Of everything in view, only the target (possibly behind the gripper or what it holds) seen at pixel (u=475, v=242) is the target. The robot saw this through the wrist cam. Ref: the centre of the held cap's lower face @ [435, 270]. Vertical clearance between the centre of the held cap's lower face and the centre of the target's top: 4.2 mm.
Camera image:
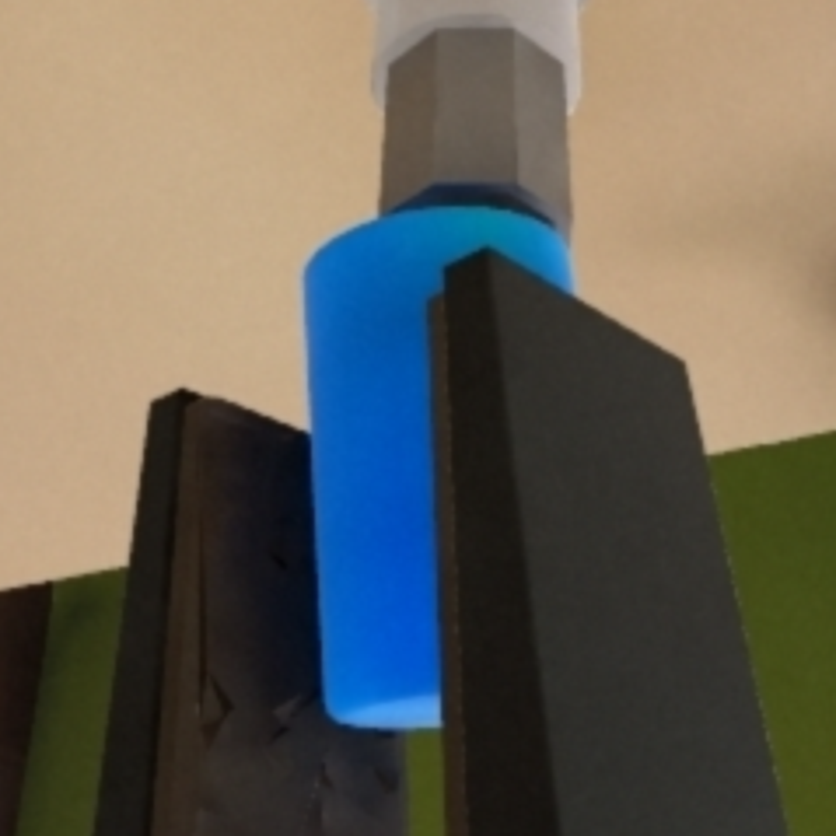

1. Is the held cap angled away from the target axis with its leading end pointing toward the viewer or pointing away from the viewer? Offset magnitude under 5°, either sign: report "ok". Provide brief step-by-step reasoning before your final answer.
Leading end at [435, 270]
10 mm back along its center line: [446, 373]
If it were straight, that would be at [432, 366]
The difference has a component of 8.5 px away from the viewer
At about 5.82 px/mm, that's 8.5 / 5.82 = 1.5 mm
Its tail end leans asin(1.5 / 10) = 9° that way, so its leading end points toward the viewer
Answer: Toward
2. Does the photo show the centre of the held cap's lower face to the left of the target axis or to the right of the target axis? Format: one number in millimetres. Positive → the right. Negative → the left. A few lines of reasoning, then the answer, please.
Leading end at [435, 270], target at [475, 242]
Gap along the axis ≈ 4.2 mm
Pushed straight on, it lands at [436, 232]
Its miss has a component of 38.8 px to the left
Scale that way ≈ 10.81 px/mm
Offset = 38.8 / 10.81 = 3.6 mm
Answer: -3.6
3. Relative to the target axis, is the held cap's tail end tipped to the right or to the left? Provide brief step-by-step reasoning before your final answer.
Leading end at [435, 270]
10 mm back along its center line: [446, 373]
If it were straight, that would be at [432, 366]
The difference has a component of 13.9 px to the right
At about 11.64 px/mm, that's 13.9 / 11.64 = 1.2 mm
Its tail end leans asin(1.2 / 10) = 7° that way, so its leading end points to the left
Answer: Right
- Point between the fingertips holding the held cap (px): [412, 393]
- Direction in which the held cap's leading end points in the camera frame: [-0.08, -0.88, 0.47]
